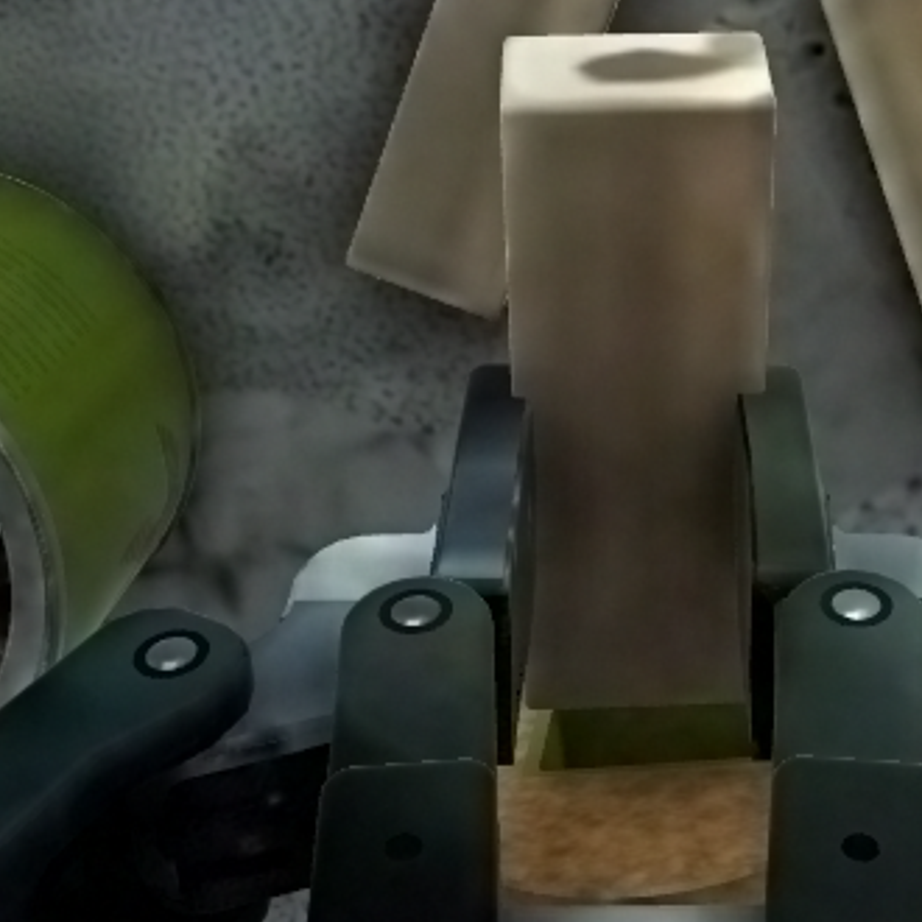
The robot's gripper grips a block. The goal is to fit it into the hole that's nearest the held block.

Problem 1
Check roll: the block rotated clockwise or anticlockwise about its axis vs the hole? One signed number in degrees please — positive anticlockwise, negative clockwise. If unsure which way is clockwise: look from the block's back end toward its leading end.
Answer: 6.2

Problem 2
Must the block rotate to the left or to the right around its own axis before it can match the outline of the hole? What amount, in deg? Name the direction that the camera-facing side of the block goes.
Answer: Left, 6.2 degrees

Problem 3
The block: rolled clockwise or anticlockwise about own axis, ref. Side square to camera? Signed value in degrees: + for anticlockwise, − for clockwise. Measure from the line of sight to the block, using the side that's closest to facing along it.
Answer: 2.3

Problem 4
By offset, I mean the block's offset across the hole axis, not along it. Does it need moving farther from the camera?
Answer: Yes.

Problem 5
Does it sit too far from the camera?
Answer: No.

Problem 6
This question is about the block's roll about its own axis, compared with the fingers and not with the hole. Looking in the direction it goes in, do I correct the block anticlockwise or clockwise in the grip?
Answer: clockwise

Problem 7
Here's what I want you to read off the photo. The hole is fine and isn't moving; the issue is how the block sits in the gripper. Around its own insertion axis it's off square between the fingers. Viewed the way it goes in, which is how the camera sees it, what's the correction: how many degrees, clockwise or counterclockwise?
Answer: 2.7 degrees clockwise

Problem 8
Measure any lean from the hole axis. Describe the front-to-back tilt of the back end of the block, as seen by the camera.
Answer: Leaning toward the camera

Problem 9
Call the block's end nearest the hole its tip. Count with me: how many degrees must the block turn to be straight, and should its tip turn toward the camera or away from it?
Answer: 16.4 degrees, toward the camera.

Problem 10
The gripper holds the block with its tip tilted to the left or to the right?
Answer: The tip is tilted to the left.

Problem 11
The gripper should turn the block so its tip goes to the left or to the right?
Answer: So the tip goes to the right.
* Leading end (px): [636, 659]
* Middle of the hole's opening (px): [653, 727]
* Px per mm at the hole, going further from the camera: 4.5
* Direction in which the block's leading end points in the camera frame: [-0.01, 0.87, 0.49]
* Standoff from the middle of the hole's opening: 14.7 mm
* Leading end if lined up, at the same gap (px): [637, 615]
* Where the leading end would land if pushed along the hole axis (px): [652, 775]
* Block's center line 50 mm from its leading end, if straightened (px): [578, 237]
